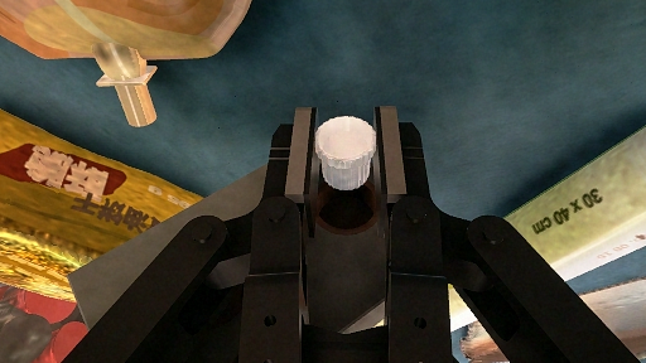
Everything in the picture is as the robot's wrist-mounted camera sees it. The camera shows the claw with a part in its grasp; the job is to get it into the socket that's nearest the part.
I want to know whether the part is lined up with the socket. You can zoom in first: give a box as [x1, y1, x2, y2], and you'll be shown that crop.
[280, 110, 430, 260]
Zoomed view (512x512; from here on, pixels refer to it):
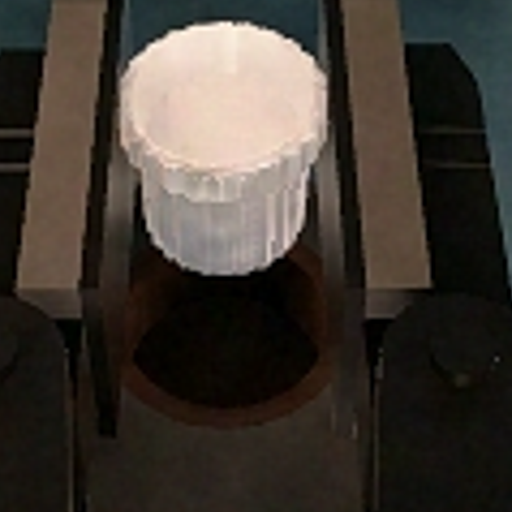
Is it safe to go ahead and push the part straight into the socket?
No. Shift the part 0.5 cm nearer to the camera. Then guide it straight in.
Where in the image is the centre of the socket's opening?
(225, 320)
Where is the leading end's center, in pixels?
(224, 215)
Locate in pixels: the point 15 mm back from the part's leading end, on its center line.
(222, 112)
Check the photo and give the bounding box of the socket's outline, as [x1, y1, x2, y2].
[122, 239, 328, 408]
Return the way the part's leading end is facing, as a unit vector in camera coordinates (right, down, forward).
[0.05, 0.61, 0.79]
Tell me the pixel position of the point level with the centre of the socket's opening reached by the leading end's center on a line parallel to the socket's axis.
(225, 282)
